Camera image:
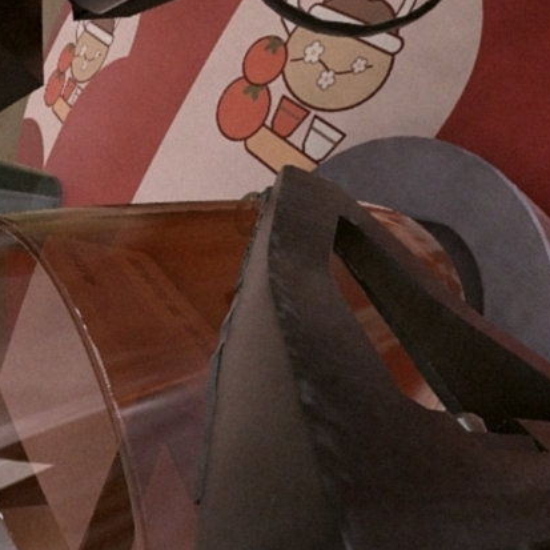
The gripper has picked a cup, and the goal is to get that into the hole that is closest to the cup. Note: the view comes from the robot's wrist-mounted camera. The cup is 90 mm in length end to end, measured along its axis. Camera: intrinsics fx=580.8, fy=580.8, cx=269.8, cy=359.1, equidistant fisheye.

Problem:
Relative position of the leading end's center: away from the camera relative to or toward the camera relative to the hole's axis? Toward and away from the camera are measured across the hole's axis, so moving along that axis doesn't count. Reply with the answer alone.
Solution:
toward
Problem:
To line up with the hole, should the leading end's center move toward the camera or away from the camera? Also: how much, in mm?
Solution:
away, 3.7 mm
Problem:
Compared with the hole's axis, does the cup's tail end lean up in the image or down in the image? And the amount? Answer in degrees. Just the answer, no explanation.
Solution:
down, 16 degrees
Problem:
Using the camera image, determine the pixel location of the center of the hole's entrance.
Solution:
x=371, y=319
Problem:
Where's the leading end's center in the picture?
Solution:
x=354, y=323
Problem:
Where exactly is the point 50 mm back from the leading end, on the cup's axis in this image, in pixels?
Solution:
x=206, y=373
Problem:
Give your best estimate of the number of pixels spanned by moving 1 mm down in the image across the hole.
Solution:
3.6
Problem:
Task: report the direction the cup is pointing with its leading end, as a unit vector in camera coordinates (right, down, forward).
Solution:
[0.68, -0.24, 0.70]
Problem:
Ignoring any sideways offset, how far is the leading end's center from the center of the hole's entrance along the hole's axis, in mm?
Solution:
12.9 mm
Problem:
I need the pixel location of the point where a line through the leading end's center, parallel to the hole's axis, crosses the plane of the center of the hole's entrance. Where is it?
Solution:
x=381, y=328
